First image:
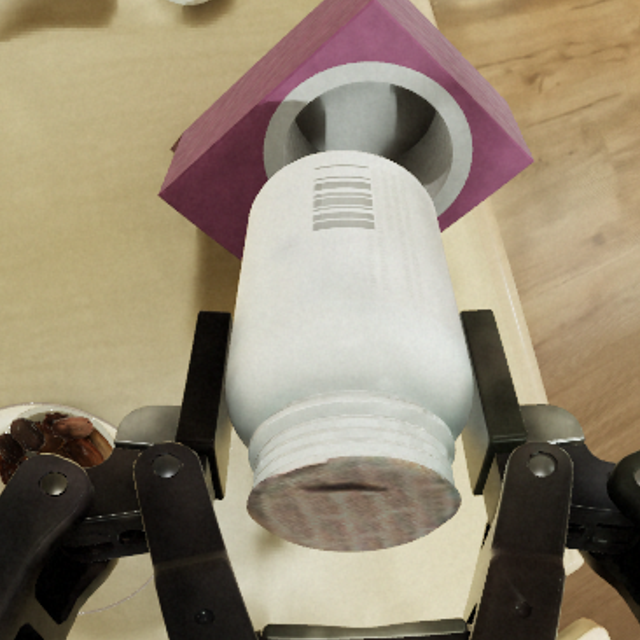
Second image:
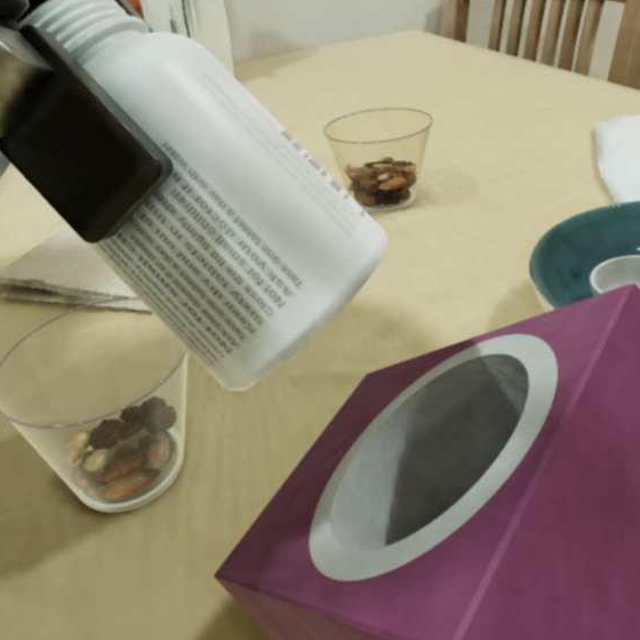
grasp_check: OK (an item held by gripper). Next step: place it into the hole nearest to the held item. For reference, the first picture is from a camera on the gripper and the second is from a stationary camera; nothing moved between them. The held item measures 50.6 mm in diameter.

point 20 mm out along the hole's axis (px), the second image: [356, 374]
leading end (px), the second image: [311, 316]

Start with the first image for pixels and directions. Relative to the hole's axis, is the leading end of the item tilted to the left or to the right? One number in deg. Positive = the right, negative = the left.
-1
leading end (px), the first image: [342, 225]
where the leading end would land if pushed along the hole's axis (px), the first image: [342, 159]

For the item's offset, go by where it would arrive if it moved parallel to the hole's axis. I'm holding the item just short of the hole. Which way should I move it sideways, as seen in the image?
Right.

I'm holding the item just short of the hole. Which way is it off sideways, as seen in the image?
Left.
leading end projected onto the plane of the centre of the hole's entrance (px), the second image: [417, 427]
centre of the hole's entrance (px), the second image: [422, 443]
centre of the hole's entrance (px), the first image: [368, 158]
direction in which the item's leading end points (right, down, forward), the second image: [0.70, 0.72, -0.04]
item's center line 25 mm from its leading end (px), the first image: [344, 286]

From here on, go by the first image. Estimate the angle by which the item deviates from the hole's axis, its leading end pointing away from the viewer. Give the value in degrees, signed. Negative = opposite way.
0

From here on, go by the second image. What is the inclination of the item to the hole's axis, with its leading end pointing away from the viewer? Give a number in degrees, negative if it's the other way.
1
